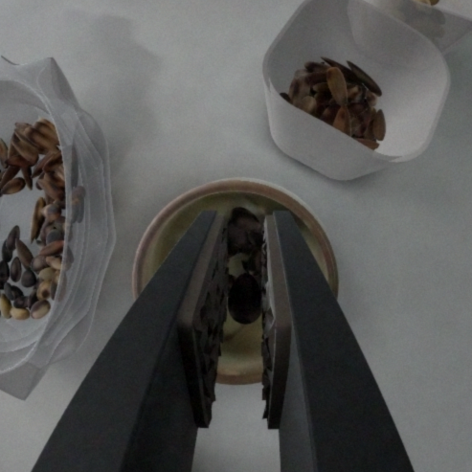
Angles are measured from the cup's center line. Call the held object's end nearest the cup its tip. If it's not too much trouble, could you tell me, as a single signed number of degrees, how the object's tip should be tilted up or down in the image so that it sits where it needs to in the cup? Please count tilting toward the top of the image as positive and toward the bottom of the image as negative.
+10°
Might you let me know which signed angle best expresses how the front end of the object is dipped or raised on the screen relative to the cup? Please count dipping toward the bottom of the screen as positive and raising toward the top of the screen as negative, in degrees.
+10°
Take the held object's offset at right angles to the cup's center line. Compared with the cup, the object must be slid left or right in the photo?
Left
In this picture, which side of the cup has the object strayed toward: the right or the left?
It has strayed toward the right.
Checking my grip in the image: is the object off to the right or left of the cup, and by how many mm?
Right, 4.2 mm
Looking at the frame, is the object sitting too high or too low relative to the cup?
Too low
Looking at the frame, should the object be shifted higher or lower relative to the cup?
Higher
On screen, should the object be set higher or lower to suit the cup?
higher
